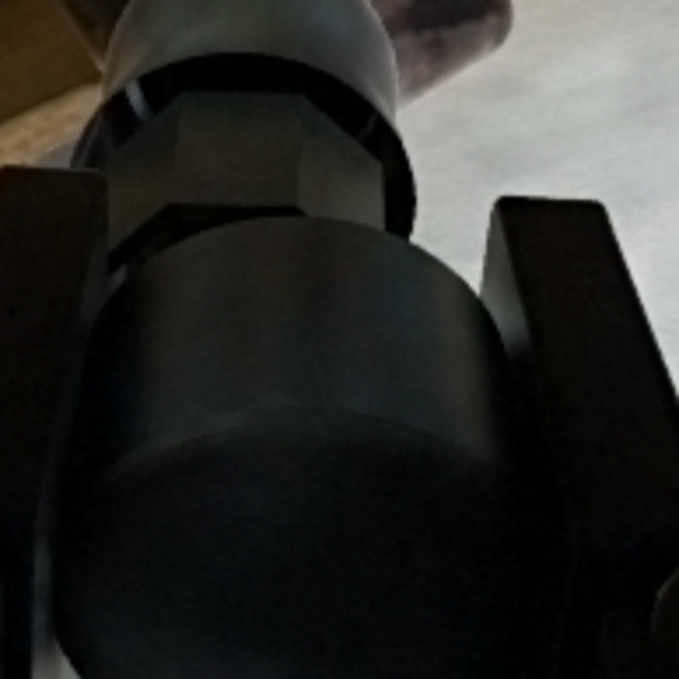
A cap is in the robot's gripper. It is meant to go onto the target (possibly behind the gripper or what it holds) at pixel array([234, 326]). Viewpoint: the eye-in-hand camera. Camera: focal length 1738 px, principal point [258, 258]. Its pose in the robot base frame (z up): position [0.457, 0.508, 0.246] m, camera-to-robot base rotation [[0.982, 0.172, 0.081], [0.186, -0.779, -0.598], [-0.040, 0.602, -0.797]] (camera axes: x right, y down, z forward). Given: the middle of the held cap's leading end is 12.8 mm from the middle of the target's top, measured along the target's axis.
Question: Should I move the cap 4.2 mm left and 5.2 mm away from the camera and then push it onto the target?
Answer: Not yet. Tilt the cap's rear end 2° away from the camera, pivoting on its leading end. Then make that move, and guide it straight on.
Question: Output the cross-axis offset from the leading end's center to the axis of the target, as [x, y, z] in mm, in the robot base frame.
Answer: [-3.4, -5.8, 0.0]
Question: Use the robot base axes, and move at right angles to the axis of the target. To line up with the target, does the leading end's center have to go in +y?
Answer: No
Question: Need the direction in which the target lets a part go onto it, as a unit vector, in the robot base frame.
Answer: [0.00, 0.00, -1.00]
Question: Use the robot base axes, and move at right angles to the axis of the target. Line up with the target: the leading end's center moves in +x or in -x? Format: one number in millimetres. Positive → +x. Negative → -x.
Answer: -3.4
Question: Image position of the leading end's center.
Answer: [295, 396]
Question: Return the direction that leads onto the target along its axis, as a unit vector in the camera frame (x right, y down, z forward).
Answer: [0.04, -0.60, 0.80]
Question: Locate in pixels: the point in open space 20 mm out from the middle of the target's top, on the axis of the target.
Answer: [217, 537]
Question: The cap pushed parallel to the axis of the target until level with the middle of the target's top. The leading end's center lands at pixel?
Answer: [299, 270]
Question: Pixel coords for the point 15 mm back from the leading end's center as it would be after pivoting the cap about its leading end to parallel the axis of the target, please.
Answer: [289, 578]
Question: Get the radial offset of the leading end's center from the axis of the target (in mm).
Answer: 6.7 mm
